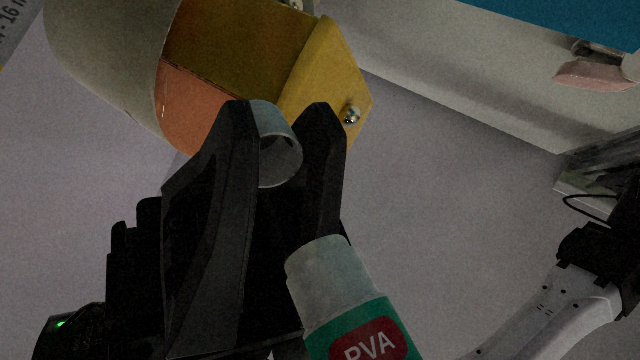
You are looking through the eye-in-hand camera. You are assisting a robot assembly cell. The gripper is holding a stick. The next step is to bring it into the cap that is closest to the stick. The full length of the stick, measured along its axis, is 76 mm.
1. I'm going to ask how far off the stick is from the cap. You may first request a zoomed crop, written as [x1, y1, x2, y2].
[130, 70, 420, 360]
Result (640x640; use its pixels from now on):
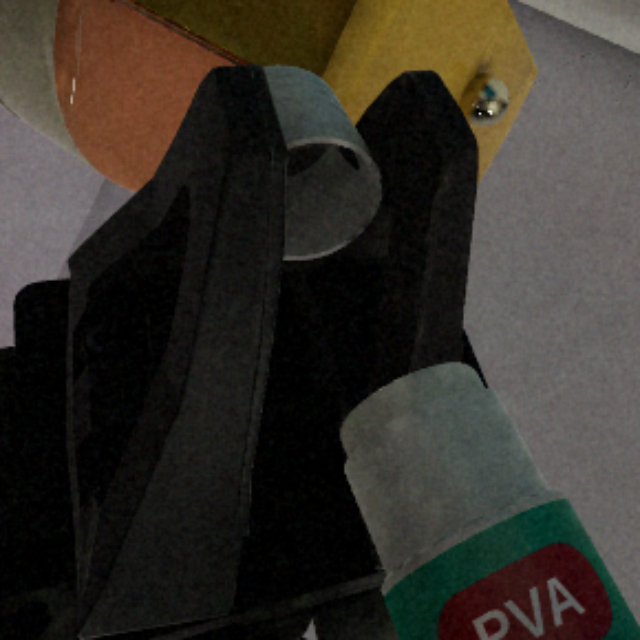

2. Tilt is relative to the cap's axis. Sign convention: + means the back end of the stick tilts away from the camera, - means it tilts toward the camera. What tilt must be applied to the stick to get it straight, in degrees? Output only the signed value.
-15

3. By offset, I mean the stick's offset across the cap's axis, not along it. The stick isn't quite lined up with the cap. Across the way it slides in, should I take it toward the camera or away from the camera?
toward

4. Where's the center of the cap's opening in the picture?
(311,202)

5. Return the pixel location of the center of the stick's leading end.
(406,400)

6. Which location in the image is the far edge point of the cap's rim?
(332,248)

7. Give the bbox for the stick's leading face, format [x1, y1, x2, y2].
[336, 358, 473, 439]

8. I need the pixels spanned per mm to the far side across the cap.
6.1

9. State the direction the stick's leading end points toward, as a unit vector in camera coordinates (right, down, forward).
[-0.42, -0.76, 0.49]

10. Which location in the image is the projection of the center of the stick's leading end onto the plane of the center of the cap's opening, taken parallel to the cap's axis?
(326,228)
